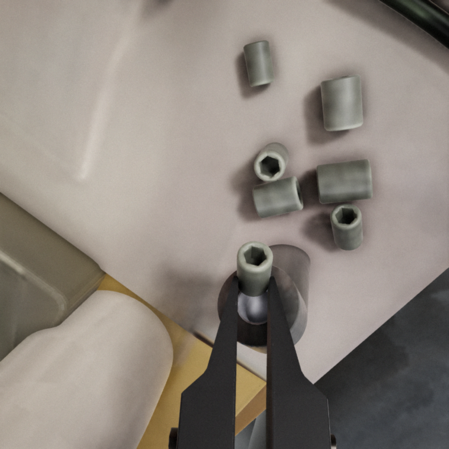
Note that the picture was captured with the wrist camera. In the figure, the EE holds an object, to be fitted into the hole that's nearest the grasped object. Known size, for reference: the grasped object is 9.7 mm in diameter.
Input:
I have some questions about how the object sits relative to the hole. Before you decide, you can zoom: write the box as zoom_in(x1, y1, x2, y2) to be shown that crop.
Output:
zoom_in(170, 220, 300, 350)
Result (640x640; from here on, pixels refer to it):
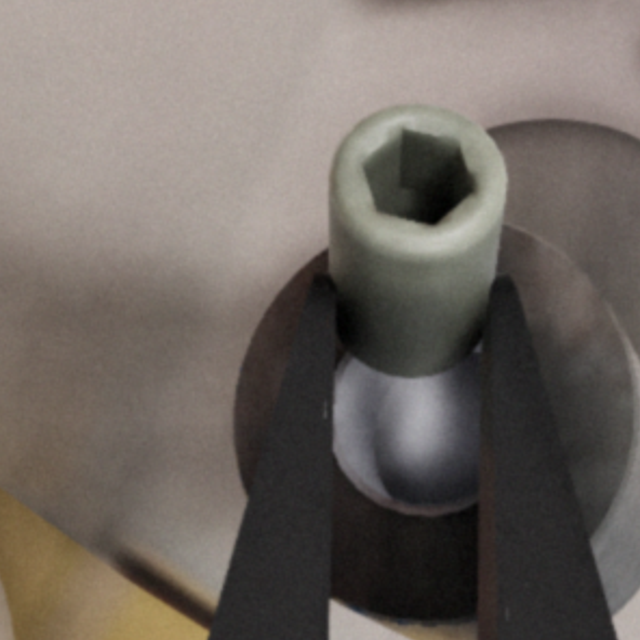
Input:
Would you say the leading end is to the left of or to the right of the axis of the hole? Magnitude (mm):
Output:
Right, 0.4 mm
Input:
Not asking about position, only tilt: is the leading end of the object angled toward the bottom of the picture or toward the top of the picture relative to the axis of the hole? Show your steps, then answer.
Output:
Leading end at [408, 309]
10 mm back along its center line: [414, 230]
If it were straight, that would be at [369, 264]
The difference has a component of 32.7 px toward the top of the picture
At about 16.82 px/mm, that's 32.7 / 16.82 = 1.9 mm
Its rear end leans asin(1.9 / 10) = 11° that way, so its leading end points toward the bottom of the picture
Answer: Down
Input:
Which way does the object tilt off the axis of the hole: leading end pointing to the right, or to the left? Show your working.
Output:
Leading end at [408, 309]
10 mm back along its center line: [414, 230]
If it were straight, that would be at [369, 264]
The difference has a component of 44.0 px to the right
At about 17.1 px/mm, that's 44.0 / 17.1 = 2.6 mm
Its rear end leans asin(2.6 / 10) = 15° that way, so its leading end points to the left
Answer: Left
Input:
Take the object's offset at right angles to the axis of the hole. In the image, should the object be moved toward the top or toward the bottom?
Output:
Bottom
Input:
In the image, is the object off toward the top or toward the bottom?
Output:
Top
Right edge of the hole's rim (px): [524, 402]
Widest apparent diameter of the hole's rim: 195 px
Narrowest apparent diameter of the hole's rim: 186 px
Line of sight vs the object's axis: 27 deg
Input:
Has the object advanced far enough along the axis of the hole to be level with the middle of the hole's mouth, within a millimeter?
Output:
No
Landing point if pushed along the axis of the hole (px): [432, 336]
